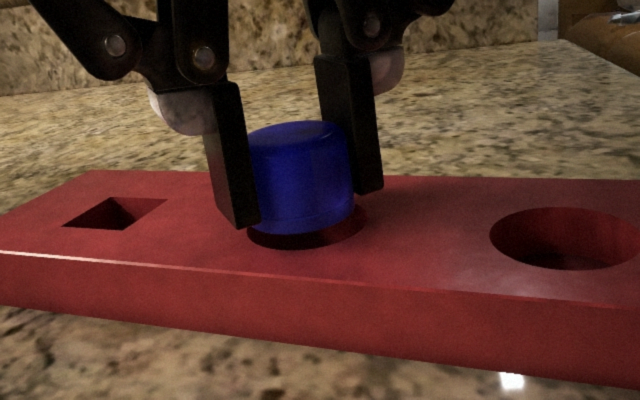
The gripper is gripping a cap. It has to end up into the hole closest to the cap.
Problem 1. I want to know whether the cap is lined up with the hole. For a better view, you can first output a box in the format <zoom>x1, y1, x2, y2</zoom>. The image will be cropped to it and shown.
<zoom>170, 30, 400, 260</zoom>
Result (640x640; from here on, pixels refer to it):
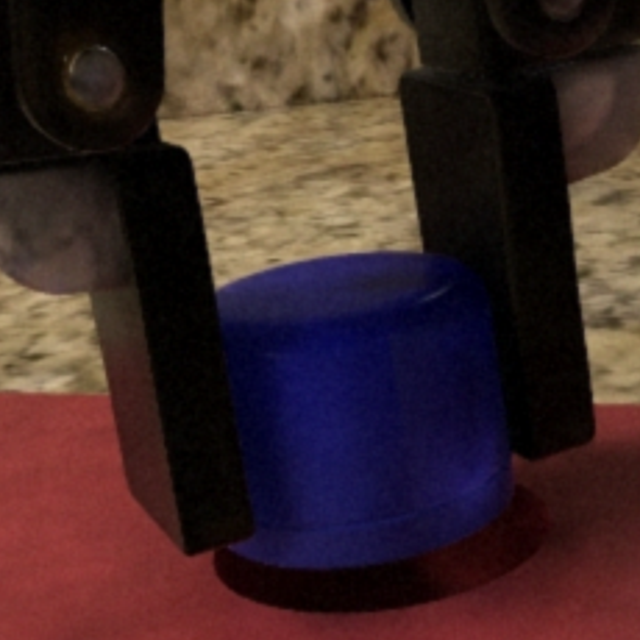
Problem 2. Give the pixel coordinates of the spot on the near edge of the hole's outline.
(392, 609)
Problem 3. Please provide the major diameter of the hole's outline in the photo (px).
341 px
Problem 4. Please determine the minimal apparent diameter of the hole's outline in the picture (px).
137 px
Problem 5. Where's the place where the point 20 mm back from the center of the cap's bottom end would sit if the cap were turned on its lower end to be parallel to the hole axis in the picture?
(339, 317)
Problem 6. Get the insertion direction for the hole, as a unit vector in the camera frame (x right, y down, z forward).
[0.12, 0.92, 0.37]
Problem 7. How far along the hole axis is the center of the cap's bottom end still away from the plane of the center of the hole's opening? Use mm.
3.0 mm
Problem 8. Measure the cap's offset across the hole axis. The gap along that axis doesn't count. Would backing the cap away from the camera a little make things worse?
Yes
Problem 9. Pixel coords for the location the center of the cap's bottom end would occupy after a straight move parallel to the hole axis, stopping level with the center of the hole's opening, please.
(369, 531)
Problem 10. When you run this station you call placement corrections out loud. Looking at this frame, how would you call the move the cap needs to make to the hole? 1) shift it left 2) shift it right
2
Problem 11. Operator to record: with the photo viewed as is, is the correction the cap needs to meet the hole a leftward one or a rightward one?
Rightward
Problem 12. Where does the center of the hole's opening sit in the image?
(381, 535)
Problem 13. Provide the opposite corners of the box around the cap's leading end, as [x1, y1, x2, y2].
[216, 448, 514, 570]
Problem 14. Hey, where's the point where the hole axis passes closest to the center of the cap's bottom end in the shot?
(377, 508)
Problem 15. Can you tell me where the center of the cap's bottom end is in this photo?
(365, 504)
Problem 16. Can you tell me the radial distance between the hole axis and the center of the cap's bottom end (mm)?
1.8 mm
